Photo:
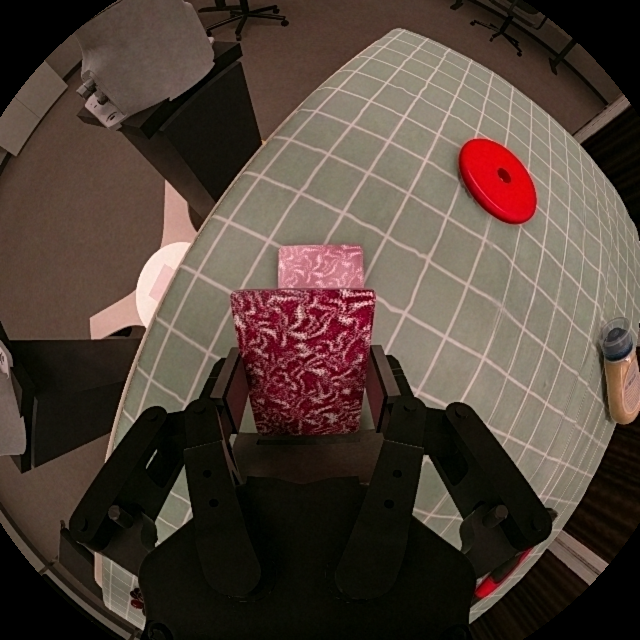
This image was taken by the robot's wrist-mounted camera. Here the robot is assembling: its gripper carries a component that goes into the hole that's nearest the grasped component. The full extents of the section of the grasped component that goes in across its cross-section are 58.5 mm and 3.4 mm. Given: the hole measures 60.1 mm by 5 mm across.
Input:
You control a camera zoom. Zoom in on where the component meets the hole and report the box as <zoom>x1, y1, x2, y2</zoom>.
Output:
<zoom>150, 230, 440, 520</zoom>
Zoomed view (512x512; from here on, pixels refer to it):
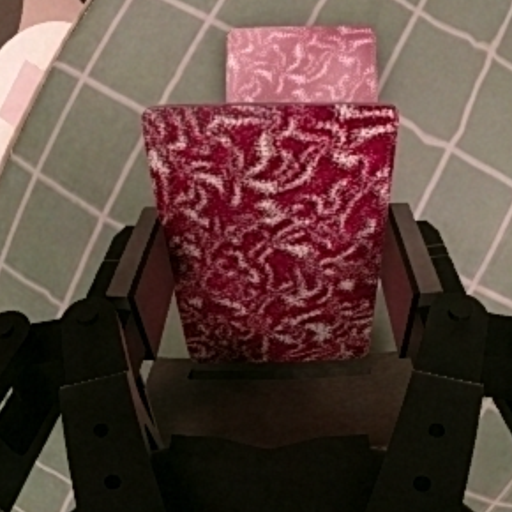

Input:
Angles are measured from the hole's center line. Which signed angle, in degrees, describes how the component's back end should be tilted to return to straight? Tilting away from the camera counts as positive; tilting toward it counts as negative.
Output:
+15°

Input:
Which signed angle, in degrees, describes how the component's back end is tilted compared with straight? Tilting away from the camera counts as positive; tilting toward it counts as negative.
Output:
-15°

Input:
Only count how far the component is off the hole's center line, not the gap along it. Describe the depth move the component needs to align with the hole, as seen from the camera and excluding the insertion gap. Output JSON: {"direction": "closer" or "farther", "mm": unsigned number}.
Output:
{"direction": "closer", "mm": 3.2}

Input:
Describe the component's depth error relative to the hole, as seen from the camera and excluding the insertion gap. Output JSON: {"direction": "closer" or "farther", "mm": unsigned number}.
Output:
{"direction": "farther", "mm": 3.2}

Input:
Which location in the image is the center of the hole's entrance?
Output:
x=279, y=374

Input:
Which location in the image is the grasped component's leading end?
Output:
x=280, y=360

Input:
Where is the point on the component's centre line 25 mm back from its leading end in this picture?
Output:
x=277, y=308

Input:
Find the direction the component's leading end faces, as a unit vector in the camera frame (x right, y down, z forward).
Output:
[0.00, 0.88, 0.47]

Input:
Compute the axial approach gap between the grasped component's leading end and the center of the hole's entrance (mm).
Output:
3.6 mm

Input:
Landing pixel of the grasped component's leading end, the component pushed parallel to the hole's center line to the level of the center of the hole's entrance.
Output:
x=280, y=368

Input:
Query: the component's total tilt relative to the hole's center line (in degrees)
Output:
15 deg
